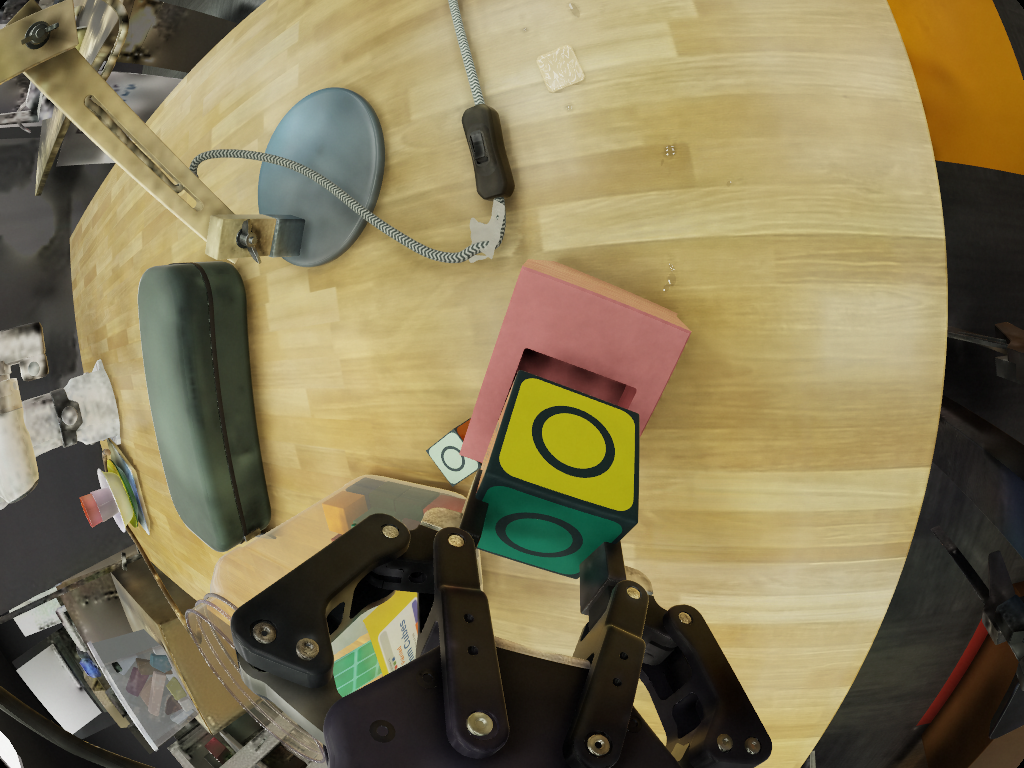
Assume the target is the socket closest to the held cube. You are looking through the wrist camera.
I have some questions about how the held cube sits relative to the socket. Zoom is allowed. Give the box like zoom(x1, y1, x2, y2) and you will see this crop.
zoom(420, 270, 770, 620)
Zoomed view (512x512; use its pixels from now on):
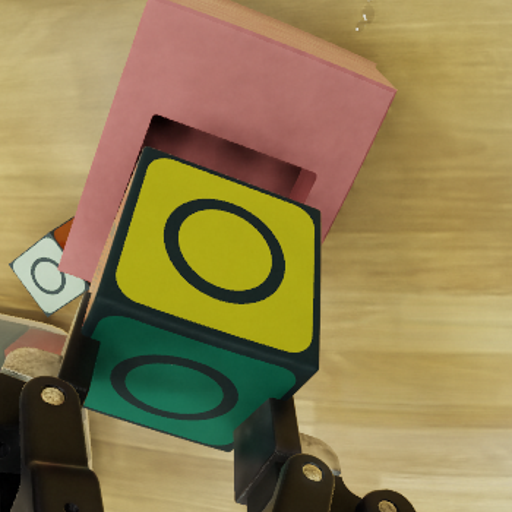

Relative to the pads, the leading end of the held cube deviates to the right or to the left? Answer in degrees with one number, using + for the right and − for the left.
0

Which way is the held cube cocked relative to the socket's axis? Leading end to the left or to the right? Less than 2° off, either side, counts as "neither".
right

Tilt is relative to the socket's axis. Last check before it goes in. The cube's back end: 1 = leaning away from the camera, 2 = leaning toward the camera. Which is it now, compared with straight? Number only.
1

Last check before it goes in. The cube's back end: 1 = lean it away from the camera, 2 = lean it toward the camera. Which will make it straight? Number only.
2

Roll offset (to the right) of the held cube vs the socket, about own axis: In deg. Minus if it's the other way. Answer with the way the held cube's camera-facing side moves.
1

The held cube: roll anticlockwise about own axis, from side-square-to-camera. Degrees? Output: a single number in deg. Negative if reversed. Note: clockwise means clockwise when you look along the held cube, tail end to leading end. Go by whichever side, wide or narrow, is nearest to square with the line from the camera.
-13

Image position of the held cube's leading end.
(203, 237)

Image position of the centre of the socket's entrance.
(206, 218)

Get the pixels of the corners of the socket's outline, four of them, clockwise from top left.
(153, 113), (319, 174), (250, 310), (100, 258)

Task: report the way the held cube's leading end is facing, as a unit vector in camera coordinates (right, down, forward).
[0.21, -0.63, 0.75]

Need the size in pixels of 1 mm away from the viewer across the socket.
2.8

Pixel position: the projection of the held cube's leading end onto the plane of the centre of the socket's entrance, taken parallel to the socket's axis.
(204, 218)

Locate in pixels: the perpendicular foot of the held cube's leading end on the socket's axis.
(205, 237)
